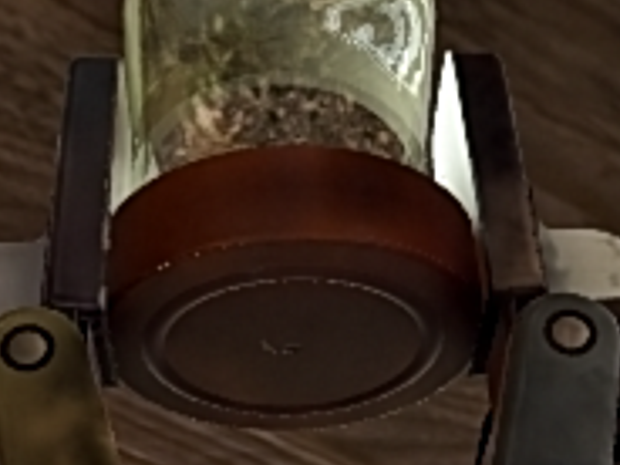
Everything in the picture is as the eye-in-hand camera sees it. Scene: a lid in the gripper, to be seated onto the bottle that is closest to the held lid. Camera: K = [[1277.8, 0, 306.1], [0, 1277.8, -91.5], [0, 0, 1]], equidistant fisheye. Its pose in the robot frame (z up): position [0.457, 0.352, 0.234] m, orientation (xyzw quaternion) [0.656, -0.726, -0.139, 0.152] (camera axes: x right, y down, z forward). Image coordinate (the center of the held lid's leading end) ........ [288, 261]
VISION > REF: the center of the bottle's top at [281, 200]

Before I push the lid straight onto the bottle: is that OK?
Not yet. Swing the lid's back end 17° to the near side, pivoting on its leading end. Then push it straight on.

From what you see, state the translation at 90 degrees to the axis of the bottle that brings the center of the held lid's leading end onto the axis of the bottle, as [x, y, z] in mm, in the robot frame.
[0.1, 0.6, 0.0]

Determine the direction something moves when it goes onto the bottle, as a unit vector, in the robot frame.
[0.00, 0.00, -1.00]
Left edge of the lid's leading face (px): [98, 267]
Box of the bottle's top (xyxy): [128, 71, 430, 312]
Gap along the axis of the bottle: 12.1 mm
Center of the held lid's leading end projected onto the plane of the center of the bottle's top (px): [285, 201]
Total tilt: 17°
